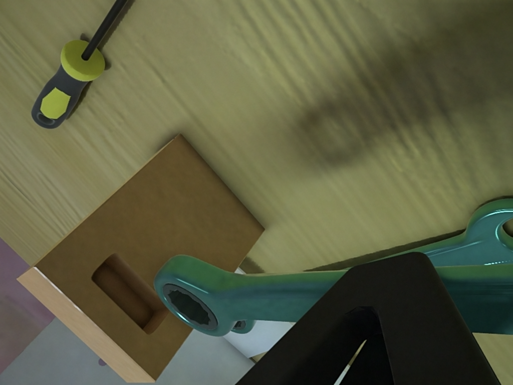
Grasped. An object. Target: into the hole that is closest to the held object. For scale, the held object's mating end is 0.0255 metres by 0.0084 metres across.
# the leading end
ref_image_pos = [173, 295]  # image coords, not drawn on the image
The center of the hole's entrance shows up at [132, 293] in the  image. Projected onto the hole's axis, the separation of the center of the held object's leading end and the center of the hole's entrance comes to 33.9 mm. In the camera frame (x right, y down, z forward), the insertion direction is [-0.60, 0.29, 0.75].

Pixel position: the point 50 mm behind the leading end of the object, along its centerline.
[294, 297]
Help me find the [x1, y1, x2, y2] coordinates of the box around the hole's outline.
[88, 250, 172, 337]
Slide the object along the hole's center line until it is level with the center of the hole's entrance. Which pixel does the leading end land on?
[127, 309]
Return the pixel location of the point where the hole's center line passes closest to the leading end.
[177, 278]
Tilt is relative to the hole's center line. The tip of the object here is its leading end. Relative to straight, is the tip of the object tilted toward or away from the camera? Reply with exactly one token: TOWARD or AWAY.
TOWARD
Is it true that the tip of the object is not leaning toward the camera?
No
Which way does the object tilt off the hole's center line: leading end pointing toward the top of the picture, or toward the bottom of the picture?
up
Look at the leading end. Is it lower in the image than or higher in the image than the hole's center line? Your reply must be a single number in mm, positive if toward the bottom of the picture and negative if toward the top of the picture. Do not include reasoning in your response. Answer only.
5
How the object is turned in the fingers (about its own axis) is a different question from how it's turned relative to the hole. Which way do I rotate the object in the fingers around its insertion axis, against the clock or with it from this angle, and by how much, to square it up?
With the clock, 2°
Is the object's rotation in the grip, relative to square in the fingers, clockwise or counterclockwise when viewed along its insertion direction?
Counterclockwise
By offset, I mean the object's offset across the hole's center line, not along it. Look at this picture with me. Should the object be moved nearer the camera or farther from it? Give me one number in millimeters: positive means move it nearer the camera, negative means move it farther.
-3 mm
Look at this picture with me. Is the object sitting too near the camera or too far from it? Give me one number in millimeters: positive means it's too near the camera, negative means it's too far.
+3 mm
